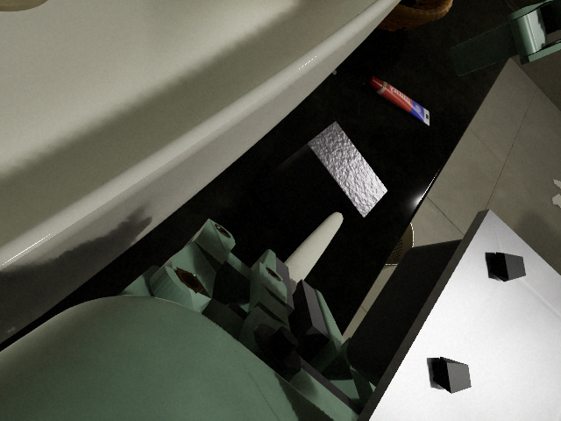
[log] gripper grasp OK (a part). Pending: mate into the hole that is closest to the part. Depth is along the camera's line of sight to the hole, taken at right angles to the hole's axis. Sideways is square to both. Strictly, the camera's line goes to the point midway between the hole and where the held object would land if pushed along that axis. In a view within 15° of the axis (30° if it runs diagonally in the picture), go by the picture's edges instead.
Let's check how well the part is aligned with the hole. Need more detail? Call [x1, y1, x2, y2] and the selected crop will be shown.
[280, 170, 380, 270]
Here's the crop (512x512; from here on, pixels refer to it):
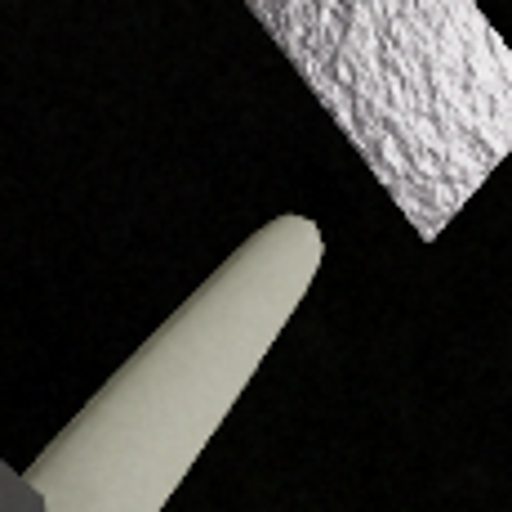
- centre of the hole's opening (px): (321, 195)
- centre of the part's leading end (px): (310, 223)
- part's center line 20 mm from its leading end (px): (202, 357)
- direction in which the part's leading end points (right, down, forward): [0.60, -0.65, 0.47]
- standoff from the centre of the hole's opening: 8.9 mm
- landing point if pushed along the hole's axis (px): (353, 176)
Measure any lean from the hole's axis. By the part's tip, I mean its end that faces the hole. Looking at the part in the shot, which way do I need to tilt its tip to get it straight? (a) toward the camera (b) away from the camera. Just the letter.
b
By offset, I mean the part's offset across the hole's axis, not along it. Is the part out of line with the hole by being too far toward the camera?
Yes
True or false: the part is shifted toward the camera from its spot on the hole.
True
